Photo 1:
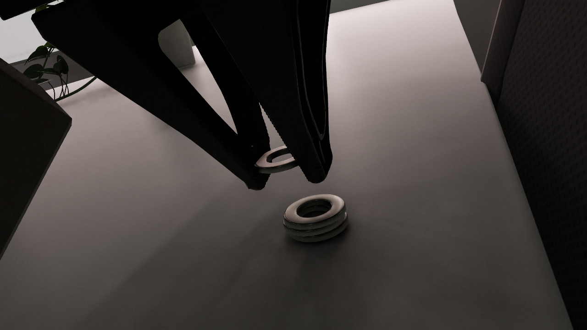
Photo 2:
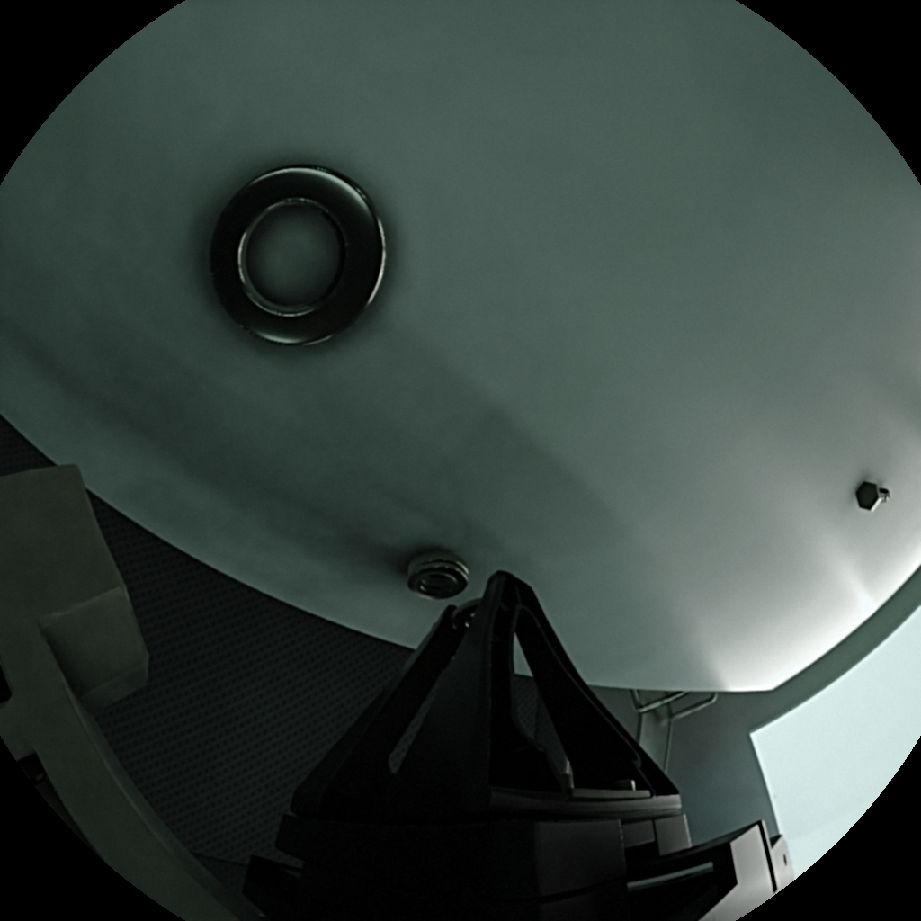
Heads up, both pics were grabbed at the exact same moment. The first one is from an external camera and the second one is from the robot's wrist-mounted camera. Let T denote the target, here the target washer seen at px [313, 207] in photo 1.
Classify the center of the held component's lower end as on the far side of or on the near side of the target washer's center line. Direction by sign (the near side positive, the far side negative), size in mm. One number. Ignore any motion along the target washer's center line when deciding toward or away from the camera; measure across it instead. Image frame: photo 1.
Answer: -12.1
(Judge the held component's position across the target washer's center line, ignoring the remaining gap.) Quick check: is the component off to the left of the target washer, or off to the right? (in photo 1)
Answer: It's off to the left.
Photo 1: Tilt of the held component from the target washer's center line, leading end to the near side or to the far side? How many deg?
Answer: 0°
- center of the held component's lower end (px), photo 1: (284, 160)
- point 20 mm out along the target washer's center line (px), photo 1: (299, 148)
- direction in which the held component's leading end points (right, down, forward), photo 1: [0.28, 0.90, 0.34]
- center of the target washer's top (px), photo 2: (437, 584)
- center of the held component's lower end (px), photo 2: (483, 615)
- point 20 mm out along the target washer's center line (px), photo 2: (440, 640)
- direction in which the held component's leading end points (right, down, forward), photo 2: [-0.09, -0.56, 0.82]
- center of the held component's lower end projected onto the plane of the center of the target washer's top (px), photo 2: (479, 579)
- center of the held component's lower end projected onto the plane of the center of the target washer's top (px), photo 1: (293, 196)
